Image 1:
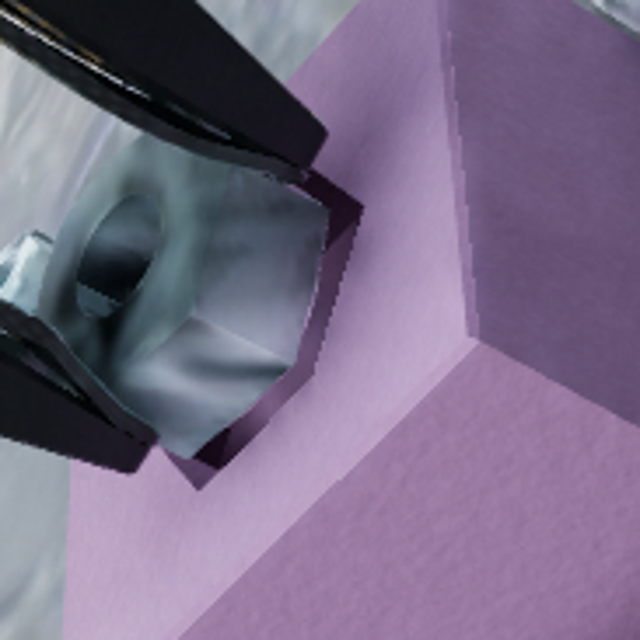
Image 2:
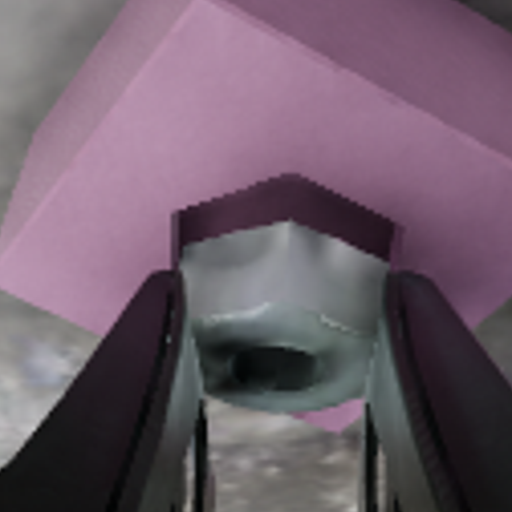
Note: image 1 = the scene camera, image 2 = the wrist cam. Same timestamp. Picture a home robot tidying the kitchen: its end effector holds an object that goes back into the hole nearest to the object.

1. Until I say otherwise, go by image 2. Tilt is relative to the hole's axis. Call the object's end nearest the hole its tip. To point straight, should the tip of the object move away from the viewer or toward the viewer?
away
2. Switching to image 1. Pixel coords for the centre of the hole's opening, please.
(252, 323)
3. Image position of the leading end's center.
(234, 312)
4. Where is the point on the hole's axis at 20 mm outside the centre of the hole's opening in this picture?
(3, 190)
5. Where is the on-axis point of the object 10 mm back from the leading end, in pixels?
(117, 255)
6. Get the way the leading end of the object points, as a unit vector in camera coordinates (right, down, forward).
[0.77, 0.41, 0.49]
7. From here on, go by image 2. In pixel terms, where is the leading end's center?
(283, 280)
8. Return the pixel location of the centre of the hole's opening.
(283, 266)
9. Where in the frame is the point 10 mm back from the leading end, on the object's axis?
(276, 370)
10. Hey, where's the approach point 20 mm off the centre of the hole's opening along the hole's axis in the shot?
(273, 435)
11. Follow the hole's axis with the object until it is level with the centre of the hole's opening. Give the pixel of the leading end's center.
(284, 268)
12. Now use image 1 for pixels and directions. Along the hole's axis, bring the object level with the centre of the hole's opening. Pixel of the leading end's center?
(254, 323)
